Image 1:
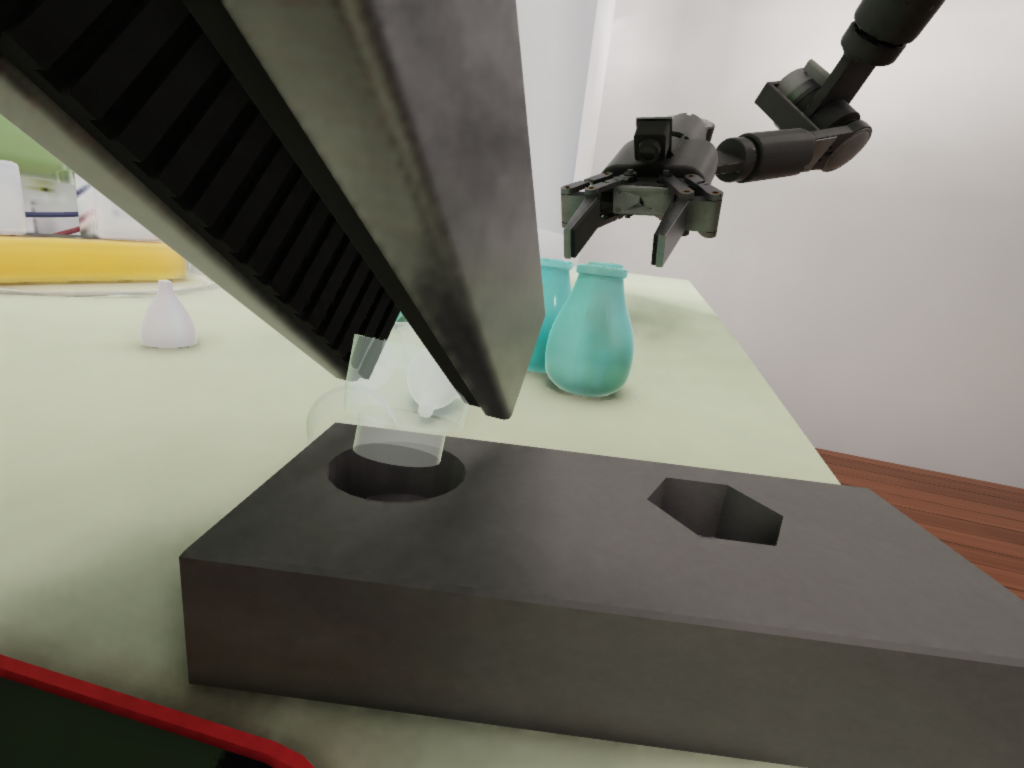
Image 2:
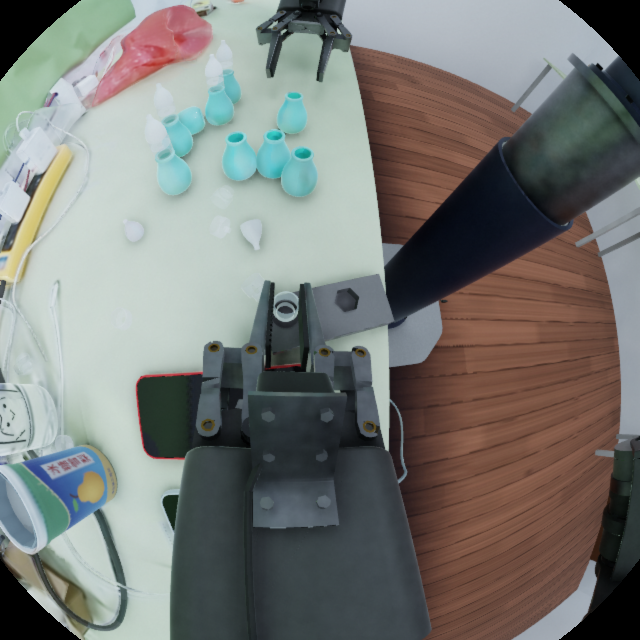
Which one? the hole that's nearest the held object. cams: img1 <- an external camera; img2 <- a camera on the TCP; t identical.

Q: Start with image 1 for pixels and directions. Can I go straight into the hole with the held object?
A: No. Swing the held object's rear end 7.5 deg left and 11.1 deg to the near side, pivoting on its leading end. Then push it straight in.
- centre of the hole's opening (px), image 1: (398, 468)
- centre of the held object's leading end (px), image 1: (397, 454)
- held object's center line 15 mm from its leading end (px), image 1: (414, 364)
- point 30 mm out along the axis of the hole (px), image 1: (408, 284)
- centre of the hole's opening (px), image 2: (285, 314)
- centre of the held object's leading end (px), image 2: (285, 313)
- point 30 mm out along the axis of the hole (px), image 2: (286, 304)
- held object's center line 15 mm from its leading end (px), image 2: (286, 304)
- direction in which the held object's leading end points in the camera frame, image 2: [-0.15, 0.42, 0.89]
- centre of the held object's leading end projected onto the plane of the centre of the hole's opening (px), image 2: (285, 314)
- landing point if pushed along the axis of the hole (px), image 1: (396, 468)
